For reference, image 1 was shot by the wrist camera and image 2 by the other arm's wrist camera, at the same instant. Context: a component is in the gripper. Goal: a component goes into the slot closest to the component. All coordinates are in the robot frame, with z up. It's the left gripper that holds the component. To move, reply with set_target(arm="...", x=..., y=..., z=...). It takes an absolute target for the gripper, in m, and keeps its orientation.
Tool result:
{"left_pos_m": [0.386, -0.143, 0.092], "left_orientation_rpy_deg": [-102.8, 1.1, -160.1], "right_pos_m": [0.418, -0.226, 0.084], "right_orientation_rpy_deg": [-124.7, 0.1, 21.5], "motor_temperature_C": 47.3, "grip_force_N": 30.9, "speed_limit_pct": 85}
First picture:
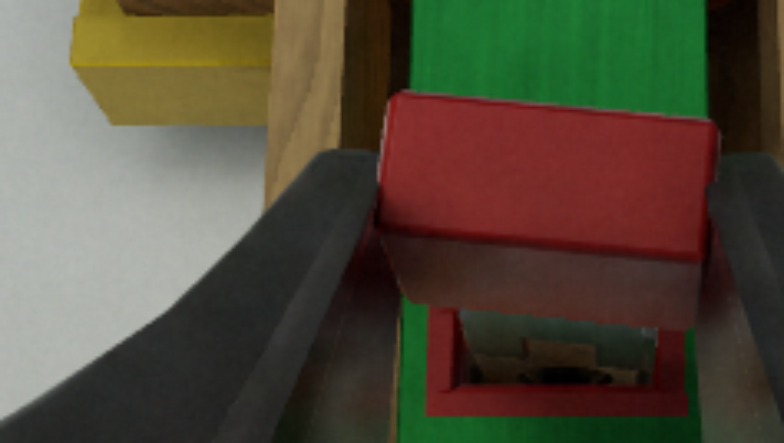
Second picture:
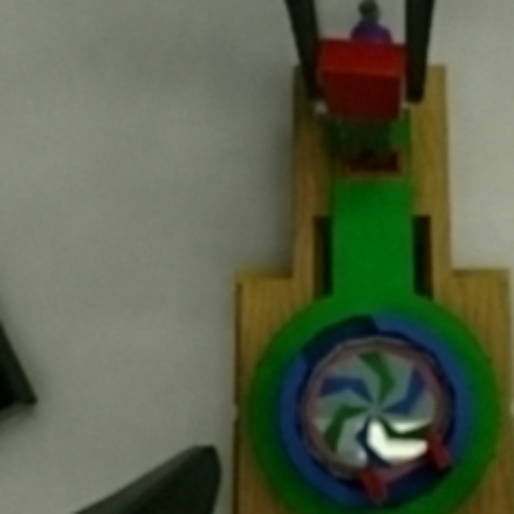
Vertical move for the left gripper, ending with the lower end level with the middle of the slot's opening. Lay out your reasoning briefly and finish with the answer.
Now at [0.386, -0.143, 0.092]
Move by [0.000, 0.000, -0.002]
x: 0.386 + 0.000 = 0.386
y: -0.143 + 0.000 = -0.143
z: 0.092 - 0.002 = 0.090
=> set_target(arm="left", x=0.386, y=-0.143, z=0.090)
